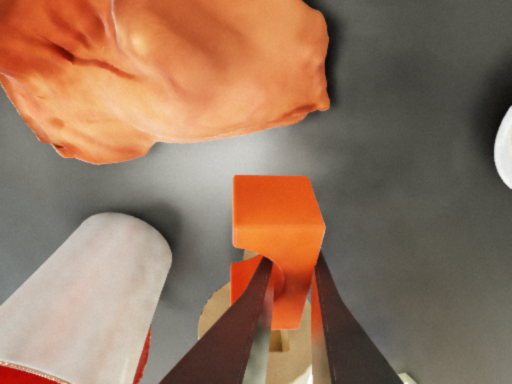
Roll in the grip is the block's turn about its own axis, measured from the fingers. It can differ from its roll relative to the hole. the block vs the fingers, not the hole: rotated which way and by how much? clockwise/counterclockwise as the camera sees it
counterclockwise, 11°
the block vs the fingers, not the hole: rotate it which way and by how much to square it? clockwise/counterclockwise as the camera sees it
clockwise, 11°
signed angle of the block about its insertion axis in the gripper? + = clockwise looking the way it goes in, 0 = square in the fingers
-11°
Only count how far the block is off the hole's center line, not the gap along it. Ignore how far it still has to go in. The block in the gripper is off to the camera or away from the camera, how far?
To the camera, 10.8 mm.
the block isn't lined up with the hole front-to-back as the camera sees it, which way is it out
forward, toward the camera
